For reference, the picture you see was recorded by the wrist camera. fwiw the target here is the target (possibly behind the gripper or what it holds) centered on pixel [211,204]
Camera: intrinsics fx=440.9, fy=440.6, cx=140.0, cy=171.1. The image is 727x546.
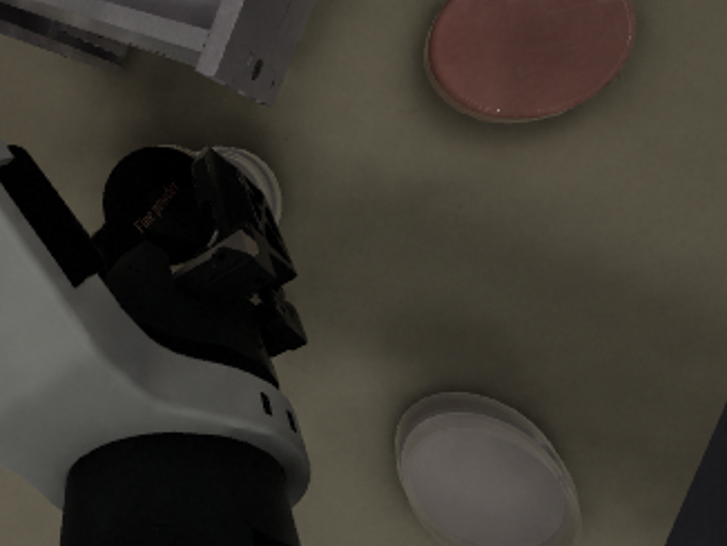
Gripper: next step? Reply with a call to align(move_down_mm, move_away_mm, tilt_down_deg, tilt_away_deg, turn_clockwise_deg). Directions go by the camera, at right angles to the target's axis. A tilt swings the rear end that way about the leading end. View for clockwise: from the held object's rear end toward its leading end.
align(4.8, -18.7, -7, 6, 0)
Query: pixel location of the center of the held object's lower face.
(165, 202)
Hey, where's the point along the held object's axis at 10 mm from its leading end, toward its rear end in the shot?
(158, 206)
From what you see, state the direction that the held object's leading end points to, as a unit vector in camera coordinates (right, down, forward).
[0.36, -0.10, 0.93]
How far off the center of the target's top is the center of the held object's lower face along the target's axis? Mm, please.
Unclear from this far: about 0 to 10 mm. A closer look would settle it.
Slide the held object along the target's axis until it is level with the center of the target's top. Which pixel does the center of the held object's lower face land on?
(171, 201)
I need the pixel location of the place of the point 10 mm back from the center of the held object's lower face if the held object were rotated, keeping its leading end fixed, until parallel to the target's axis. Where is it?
(155, 204)
